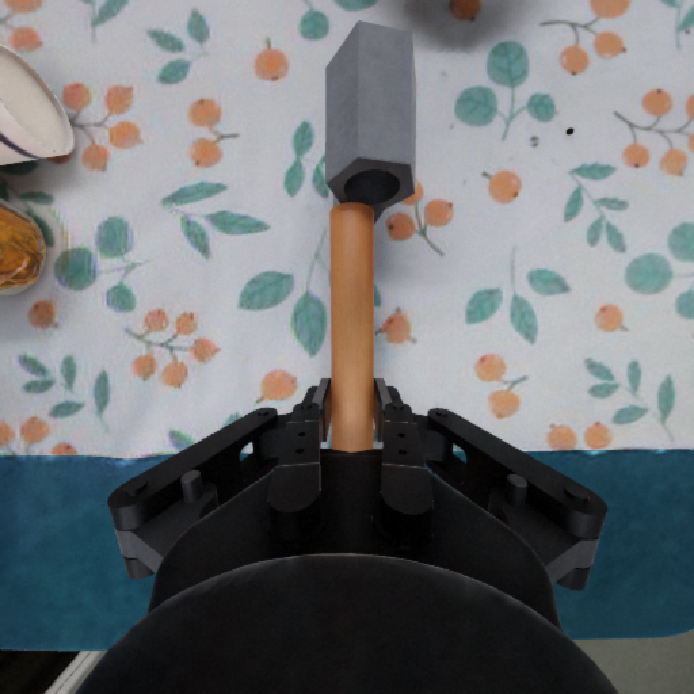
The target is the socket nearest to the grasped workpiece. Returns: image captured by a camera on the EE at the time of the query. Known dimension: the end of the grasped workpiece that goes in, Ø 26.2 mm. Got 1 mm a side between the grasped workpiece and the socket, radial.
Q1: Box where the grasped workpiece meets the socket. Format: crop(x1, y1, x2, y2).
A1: crop(230, 130, 520, 420)
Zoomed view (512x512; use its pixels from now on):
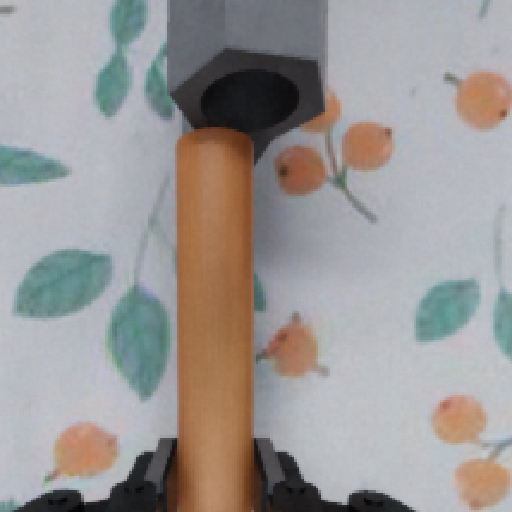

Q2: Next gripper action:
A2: Swing the grasped workpiece's tail end 5° towards the camera, pivoting on its leading end. Move the grasped workpiece 10.5 mm right and 18.1 mm towards the camera. Then push it straight in.

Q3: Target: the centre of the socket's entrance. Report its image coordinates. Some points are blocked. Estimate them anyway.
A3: (249, 103)

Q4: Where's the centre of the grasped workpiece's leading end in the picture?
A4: (214, 144)

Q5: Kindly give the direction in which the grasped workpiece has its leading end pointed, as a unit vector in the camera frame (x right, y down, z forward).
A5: [-0.01, -0.99, -0.11]

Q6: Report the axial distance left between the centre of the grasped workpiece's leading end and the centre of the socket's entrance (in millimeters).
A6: 1.7 mm

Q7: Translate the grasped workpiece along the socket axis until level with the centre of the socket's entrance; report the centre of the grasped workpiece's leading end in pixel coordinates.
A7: (214, 138)

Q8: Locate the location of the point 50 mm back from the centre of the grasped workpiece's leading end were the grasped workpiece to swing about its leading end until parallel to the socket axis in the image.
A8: (213, 299)
